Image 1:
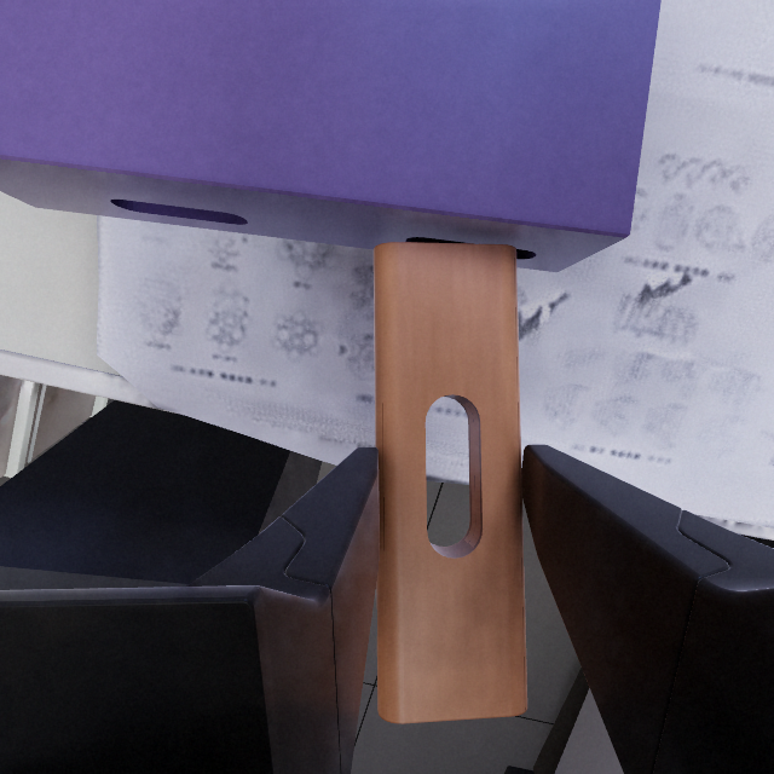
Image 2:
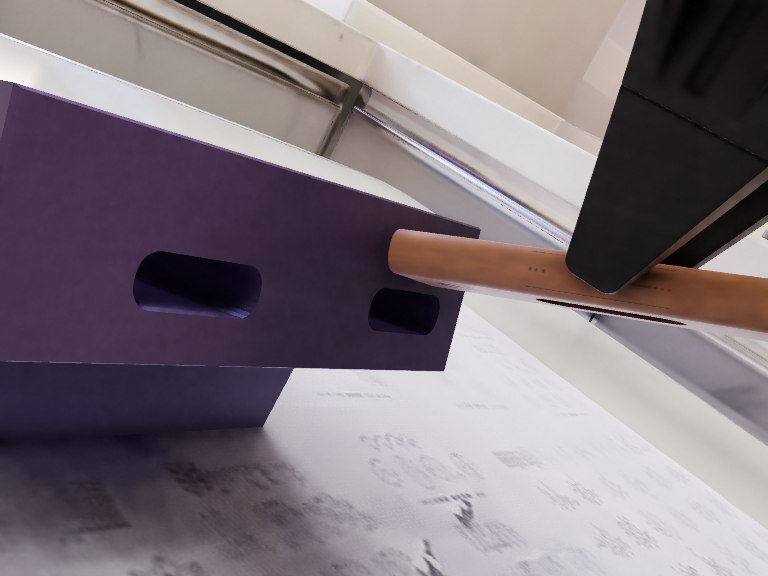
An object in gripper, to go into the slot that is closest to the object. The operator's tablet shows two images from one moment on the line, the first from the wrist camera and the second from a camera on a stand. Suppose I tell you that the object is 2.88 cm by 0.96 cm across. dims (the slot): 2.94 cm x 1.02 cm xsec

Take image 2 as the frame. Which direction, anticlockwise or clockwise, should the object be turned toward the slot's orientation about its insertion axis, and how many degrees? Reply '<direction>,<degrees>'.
anticlockwise,4

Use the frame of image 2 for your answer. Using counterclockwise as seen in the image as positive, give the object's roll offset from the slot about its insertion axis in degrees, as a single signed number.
-4

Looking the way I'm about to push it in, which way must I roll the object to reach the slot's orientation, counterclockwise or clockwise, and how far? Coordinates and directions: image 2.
Counterclockwise, 4°.

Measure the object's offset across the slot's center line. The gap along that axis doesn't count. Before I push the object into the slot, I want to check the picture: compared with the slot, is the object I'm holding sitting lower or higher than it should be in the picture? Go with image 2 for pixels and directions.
higher

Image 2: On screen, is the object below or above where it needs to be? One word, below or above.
above

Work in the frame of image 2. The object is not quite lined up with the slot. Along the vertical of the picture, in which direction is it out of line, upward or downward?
Upward

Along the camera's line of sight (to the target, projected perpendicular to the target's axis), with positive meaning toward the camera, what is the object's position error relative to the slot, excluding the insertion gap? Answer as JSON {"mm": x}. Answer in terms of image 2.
{"mm": 7.8}

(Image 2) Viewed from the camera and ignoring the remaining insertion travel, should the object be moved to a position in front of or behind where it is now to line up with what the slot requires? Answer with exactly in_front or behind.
behind

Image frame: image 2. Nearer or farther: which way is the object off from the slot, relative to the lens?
Nearer

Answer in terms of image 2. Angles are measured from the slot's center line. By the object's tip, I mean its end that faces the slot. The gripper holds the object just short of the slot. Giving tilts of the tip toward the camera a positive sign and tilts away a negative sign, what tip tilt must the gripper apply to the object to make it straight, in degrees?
-7°

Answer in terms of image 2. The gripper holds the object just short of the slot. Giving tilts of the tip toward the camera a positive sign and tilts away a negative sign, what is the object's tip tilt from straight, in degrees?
+7°

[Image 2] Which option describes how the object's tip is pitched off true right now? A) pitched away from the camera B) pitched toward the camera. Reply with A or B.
B

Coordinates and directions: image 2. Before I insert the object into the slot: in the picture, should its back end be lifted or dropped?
Dropped

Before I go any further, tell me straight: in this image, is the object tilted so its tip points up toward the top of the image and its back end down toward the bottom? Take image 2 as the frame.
No

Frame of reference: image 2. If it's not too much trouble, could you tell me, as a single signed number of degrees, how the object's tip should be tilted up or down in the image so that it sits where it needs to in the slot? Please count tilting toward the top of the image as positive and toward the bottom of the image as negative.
+6°

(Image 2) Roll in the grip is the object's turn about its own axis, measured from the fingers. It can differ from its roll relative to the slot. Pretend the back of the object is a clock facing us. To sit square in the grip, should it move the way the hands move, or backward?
It should move backward, 5°.

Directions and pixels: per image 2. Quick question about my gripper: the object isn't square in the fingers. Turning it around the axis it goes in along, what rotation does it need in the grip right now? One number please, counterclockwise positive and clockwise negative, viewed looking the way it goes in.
5°
